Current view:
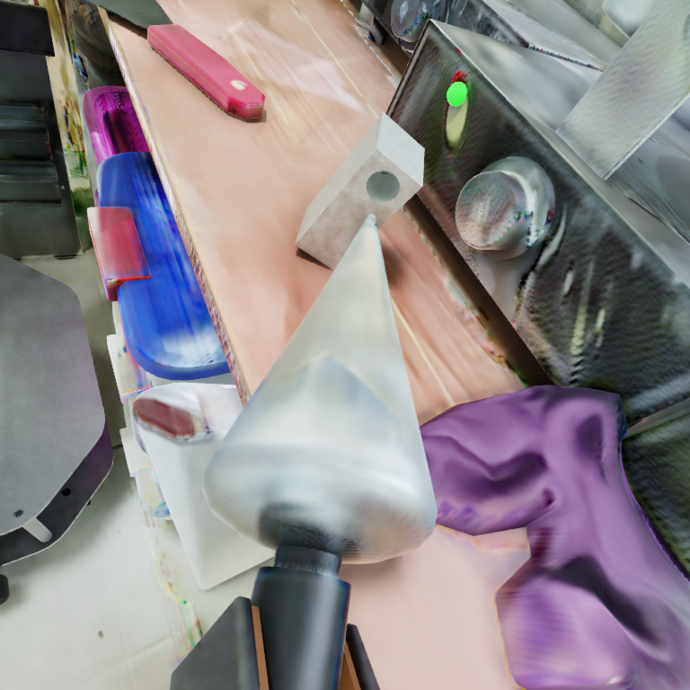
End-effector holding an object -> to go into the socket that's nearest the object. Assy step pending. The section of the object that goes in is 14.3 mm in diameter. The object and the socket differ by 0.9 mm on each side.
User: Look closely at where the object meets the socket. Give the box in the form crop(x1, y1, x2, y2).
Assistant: crop(280, 170, 420, 310)
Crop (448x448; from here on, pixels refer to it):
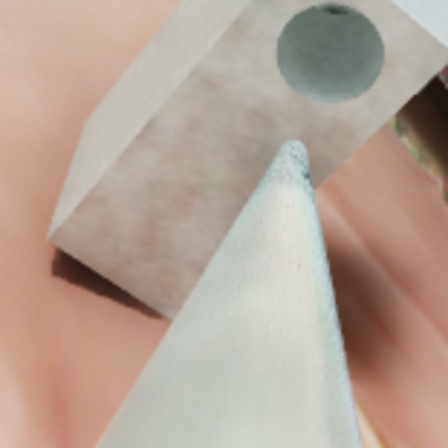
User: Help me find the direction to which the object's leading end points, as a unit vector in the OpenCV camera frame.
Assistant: [0.15, -0.78, 0.60]
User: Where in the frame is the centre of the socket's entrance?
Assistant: (330, 55)
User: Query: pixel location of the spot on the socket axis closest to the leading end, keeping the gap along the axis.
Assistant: (326, 78)
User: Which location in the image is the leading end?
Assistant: (295, 144)
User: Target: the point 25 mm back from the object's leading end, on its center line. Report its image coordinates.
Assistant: (275, 247)
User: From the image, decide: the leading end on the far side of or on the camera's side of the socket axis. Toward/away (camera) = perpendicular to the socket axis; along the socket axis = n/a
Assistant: far side
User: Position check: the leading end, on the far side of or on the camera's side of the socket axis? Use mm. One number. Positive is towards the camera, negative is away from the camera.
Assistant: -12
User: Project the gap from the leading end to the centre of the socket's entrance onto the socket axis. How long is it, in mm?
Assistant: 6 mm
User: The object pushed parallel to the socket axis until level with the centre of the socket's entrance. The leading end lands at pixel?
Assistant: (299, 121)
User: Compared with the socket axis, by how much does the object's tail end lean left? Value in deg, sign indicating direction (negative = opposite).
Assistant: 0.5
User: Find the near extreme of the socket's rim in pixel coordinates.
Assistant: (338, 4)
